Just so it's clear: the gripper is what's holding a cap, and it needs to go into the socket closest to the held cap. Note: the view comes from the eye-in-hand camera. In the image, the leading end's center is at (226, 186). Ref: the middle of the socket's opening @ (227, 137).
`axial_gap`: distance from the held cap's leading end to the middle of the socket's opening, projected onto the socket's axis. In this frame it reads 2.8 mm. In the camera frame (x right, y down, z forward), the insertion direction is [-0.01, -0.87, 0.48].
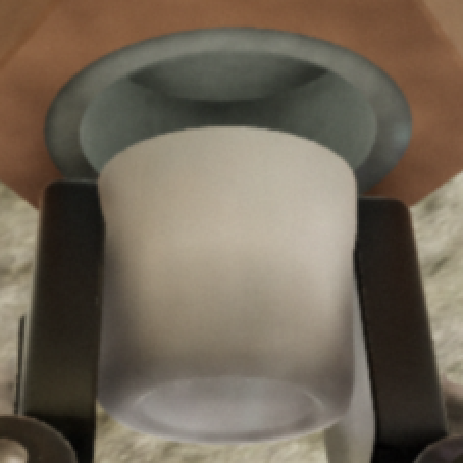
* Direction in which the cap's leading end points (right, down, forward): [0.00, -0.91, 0.41]
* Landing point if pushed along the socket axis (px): (225, 163)
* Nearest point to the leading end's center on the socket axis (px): (228, 161)
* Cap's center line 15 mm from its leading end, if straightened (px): (229, 317)
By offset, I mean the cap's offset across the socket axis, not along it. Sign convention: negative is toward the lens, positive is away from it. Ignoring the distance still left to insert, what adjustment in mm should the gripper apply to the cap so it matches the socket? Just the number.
-4.9
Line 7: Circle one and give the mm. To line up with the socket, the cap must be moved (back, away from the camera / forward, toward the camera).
Forward, toward the camera, 4.9 mm
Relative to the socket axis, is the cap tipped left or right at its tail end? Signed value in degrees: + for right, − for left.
-1
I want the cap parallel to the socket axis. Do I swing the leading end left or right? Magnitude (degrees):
1 degree left
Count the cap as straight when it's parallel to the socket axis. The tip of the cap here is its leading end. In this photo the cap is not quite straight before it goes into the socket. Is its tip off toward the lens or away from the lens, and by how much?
Toward the lens, 5°
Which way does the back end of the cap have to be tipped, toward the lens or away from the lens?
Toward the lens
